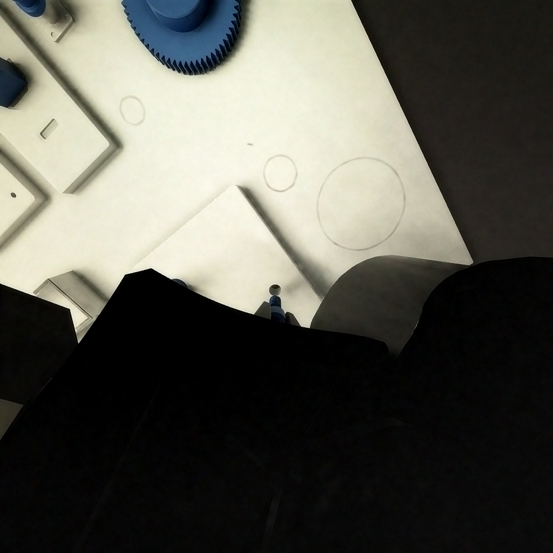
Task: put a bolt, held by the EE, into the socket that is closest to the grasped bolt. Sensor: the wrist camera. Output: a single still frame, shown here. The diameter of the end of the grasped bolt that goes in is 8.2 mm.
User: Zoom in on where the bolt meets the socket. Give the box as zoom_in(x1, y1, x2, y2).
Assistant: zoom_in(230, 250, 330, 350)
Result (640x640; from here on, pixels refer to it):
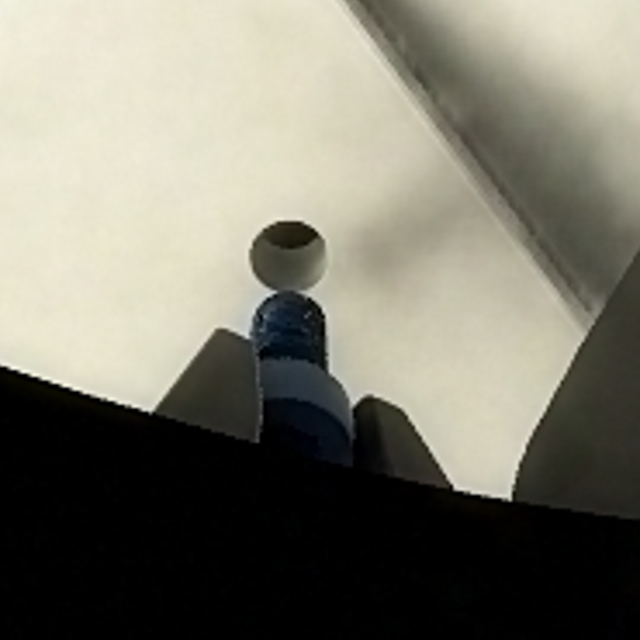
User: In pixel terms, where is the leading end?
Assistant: (289, 323)
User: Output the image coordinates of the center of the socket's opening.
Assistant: (289, 257)
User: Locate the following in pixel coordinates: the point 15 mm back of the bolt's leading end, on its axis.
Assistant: (287, 389)
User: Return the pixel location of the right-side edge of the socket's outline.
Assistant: (328, 258)
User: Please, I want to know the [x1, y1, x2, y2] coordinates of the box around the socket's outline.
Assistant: [251, 221, 327, 293]
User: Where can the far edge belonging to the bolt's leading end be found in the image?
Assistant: (288, 357)
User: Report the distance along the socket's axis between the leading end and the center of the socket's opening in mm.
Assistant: 10.7 mm
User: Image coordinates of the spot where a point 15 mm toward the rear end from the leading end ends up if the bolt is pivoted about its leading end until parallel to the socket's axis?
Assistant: (288, 386)
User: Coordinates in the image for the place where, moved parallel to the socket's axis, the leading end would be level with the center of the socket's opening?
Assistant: (289, 284)
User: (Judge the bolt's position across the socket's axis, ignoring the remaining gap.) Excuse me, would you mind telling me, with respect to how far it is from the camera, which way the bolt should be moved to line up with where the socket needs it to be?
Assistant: Nearer the camera
